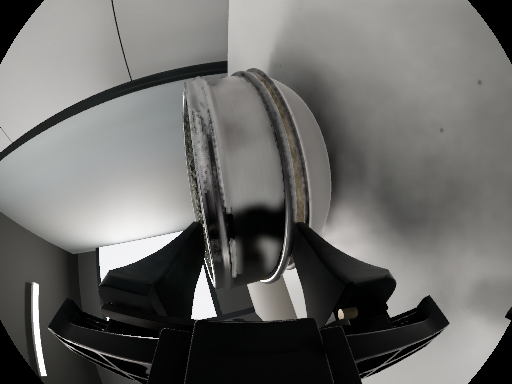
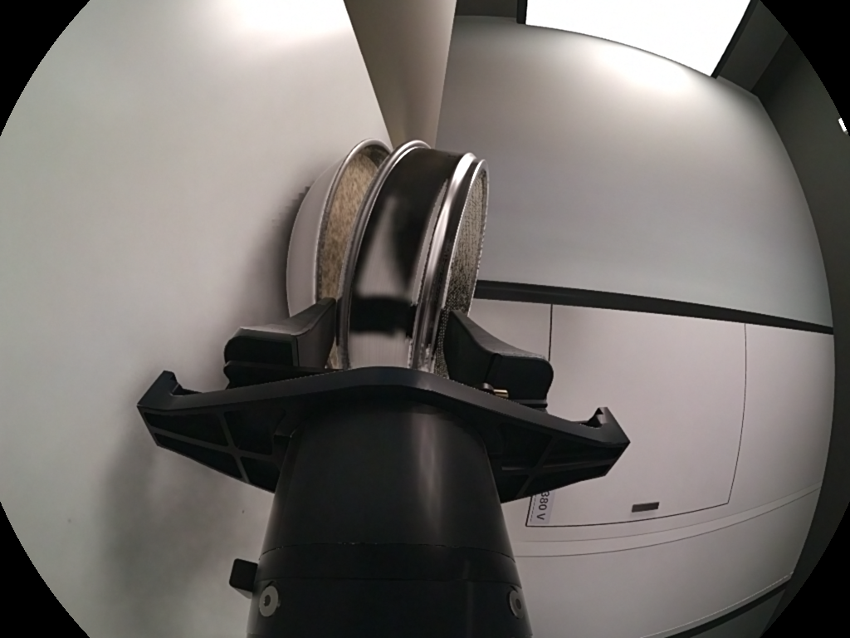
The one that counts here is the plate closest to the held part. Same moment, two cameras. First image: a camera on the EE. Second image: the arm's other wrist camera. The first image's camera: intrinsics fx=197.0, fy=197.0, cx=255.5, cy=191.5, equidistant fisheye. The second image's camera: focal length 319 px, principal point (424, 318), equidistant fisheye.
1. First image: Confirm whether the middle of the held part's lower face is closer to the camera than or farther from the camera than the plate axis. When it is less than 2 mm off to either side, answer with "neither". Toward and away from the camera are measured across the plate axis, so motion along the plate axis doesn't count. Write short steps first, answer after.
The first image: leading end at (240, 179), plate at (256, 171)
The second image: leading end at (402, 279), plate at (381, 273)
Let g be the gap along the axis, d the offset away from the first image's camera, and s the offset downward in the first image
s ≈ 4.1 mm
In the first image it looks 17.7 mm out along the axis: 0.97 g + 0.24 d = 17.7
In the second image it looks 3.6 mm across the axis (down is positive): -0.62 d - 0.79 s = 3.6
Solving: g = 21.0 mm, d = -11.0 mm
Answer: Closer

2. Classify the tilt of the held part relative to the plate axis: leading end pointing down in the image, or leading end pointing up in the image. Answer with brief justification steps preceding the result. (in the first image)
Leading end at (240, 179)
30 mm back along its center line: (211, 183)
If it were straight, that would be at (211, 185)
The difference has a component of 1.7 px up in the image
At about 1.01 px/mm, that's 1.7 / 1.01 = 1.7 mm
Its back end leans asin(1.7 / 30) = 3° that way, so its leading end points down in the image
Answer: Down

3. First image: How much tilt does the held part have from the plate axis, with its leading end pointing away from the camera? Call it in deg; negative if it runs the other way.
8

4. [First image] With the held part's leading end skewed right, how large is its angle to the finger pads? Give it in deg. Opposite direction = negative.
70
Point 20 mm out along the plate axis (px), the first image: (239, 175)
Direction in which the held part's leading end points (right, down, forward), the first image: [0.92, -0.16, 0.35]
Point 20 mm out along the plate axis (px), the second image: (404, 274)
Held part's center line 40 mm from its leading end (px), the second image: (453, 289)
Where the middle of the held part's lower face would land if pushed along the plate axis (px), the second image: (376, 277)
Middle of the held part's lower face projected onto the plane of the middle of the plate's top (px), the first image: (260, 175)
